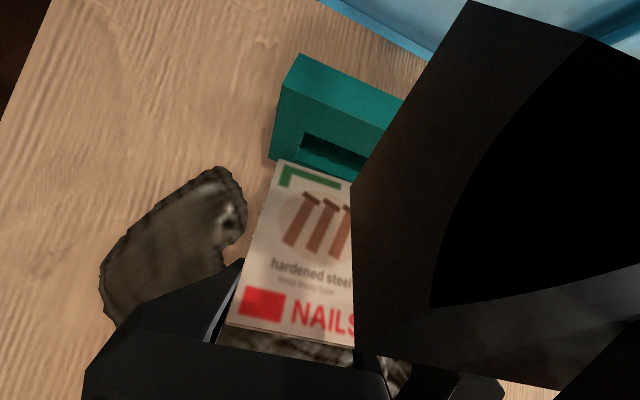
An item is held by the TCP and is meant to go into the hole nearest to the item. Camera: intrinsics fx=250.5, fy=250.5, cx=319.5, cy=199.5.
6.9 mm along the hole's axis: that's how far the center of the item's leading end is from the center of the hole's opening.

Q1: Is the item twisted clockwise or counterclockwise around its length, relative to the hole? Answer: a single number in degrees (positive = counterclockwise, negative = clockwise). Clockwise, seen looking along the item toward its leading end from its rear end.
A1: -2

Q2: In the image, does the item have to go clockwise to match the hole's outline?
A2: No.

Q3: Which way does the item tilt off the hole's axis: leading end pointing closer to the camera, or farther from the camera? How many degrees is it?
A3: closer, 1 degree

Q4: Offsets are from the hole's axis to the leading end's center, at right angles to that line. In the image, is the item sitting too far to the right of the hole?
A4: No

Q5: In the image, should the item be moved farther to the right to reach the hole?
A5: Yes

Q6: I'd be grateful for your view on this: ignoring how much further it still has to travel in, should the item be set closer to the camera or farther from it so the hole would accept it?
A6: closer

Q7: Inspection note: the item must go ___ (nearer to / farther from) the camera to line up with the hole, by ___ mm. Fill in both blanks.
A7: Nearer to, 17 mm

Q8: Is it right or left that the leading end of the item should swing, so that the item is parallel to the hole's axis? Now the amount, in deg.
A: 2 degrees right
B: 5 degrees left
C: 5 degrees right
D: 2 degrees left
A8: C

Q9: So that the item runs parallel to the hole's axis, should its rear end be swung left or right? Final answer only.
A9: left

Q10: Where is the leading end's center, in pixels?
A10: (323, 184)

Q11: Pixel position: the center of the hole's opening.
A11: (349, 166)

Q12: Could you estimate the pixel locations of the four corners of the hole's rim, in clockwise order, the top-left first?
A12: (303, 131), (408, 175), (386, 195), (294, 158)

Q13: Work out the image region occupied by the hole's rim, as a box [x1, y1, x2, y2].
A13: [294, 131, 408, 195]

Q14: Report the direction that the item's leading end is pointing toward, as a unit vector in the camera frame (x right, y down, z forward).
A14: [0.15, -0.84, 0.52]

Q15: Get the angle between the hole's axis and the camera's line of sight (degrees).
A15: 49 degrees

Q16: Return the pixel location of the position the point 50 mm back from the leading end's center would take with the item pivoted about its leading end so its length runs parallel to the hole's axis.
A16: (302, 253)

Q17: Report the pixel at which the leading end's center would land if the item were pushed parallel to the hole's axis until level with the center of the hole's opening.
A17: (325, 176)
